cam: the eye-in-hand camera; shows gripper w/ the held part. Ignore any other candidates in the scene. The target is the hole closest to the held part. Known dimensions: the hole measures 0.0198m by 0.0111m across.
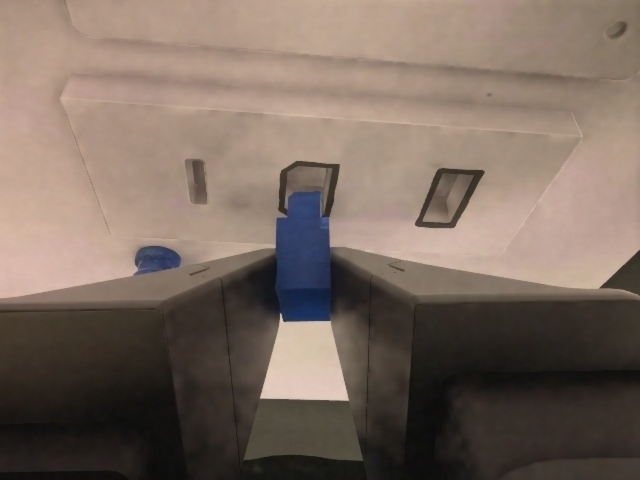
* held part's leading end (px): (305, 209)
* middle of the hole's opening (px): (307, 193)
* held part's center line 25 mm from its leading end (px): (304, 301)
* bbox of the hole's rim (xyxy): [284, 166, 332, 217]
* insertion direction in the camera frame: [-0.01, -0.81, 0.58]
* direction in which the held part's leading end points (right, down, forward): [0.00, -0.88, 0.48]

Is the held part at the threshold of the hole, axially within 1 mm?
no
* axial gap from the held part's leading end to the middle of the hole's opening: 4.1 mm
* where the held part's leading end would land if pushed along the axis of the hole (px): (305, 197)

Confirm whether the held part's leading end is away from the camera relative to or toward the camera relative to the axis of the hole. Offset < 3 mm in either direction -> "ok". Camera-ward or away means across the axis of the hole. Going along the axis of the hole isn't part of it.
ok

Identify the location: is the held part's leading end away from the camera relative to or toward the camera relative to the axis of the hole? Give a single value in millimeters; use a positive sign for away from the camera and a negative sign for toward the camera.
+1.7

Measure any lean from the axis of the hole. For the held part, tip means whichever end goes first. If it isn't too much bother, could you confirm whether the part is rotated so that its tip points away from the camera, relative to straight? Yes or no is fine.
No

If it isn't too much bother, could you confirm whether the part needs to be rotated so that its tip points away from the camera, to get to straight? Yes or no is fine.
Yes

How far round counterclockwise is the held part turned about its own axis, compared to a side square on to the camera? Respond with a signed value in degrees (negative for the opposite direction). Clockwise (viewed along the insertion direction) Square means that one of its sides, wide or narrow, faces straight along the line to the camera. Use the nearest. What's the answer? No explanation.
+3

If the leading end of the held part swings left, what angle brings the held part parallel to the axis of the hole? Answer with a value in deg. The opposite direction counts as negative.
0

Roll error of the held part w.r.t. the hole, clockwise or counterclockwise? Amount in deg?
counterclockwise, 8 degrees

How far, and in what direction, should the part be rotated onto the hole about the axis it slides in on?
8 degrees clockwise
